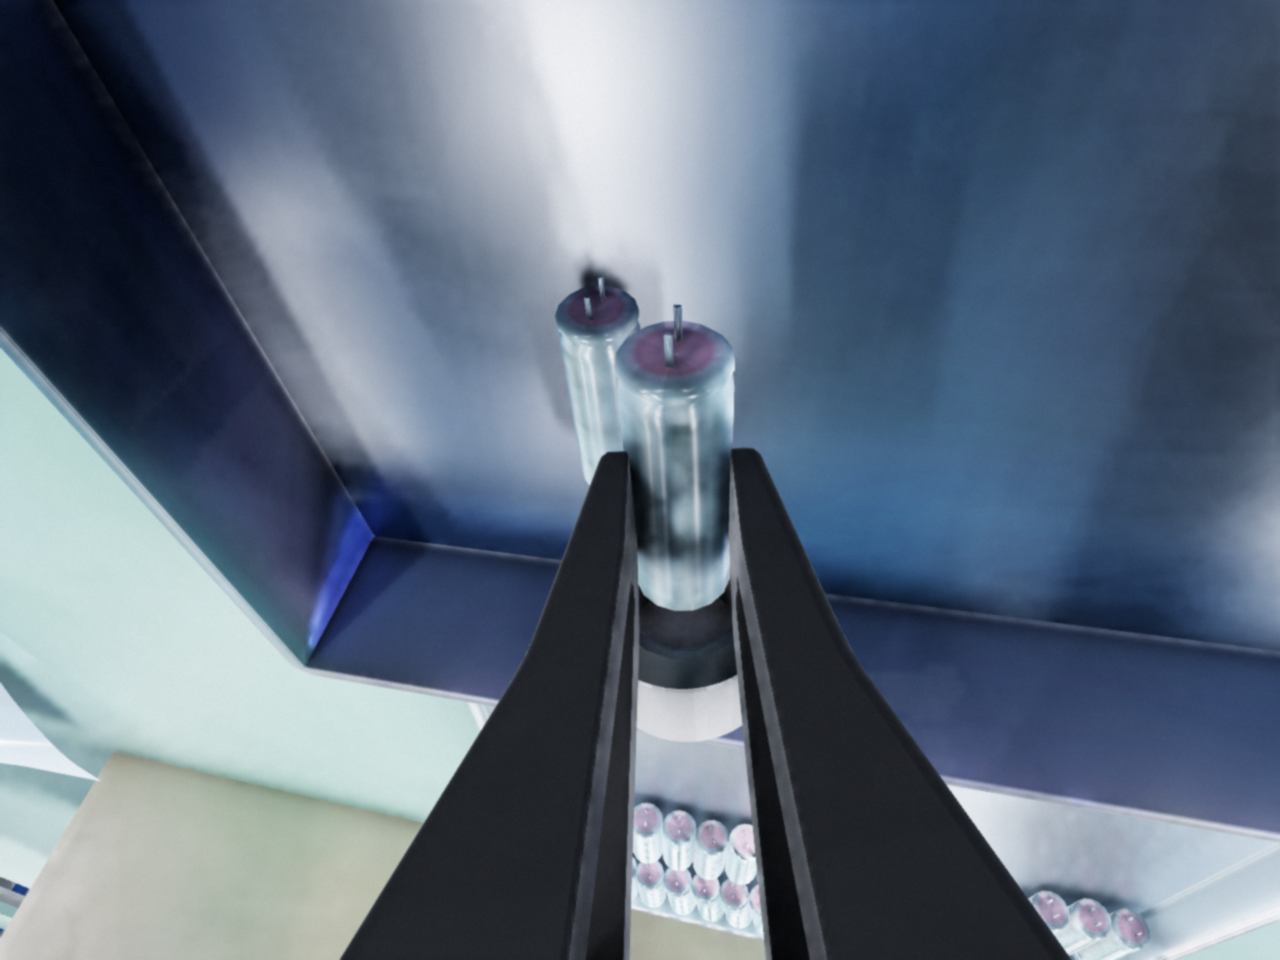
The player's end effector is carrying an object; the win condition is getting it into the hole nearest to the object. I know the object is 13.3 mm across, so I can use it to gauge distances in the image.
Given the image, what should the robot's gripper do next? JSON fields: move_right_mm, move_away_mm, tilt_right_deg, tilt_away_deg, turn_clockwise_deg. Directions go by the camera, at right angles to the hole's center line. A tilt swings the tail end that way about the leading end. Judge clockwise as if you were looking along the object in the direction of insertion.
{"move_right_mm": -0.3, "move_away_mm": -2.1, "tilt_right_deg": -1, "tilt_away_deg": -5, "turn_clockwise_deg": 0}
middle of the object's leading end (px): (683, 576)
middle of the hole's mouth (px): (682, 598)
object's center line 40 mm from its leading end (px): (673, 354)
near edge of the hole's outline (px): (686, 650)
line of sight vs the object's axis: 38.2 degrees
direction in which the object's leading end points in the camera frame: [0.06, 0.70, 0.71]
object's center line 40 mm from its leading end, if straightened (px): (668, 375)
